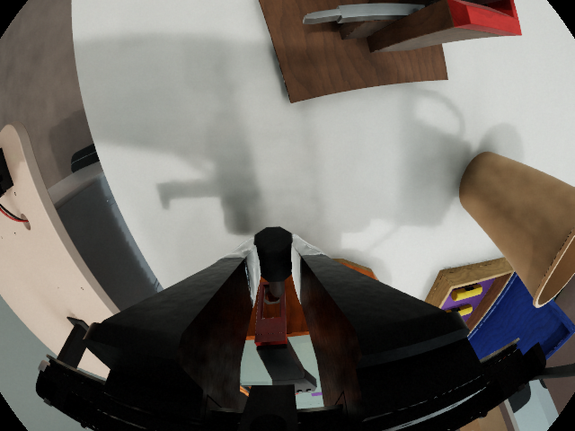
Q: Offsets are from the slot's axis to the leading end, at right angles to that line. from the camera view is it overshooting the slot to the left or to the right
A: to the right

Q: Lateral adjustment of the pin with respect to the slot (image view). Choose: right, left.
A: Left

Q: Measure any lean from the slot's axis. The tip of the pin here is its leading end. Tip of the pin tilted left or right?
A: Left

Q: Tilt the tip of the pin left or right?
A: Right

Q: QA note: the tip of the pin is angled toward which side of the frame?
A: Left

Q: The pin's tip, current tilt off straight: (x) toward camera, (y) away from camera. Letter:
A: y

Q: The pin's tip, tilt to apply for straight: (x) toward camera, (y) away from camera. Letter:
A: x
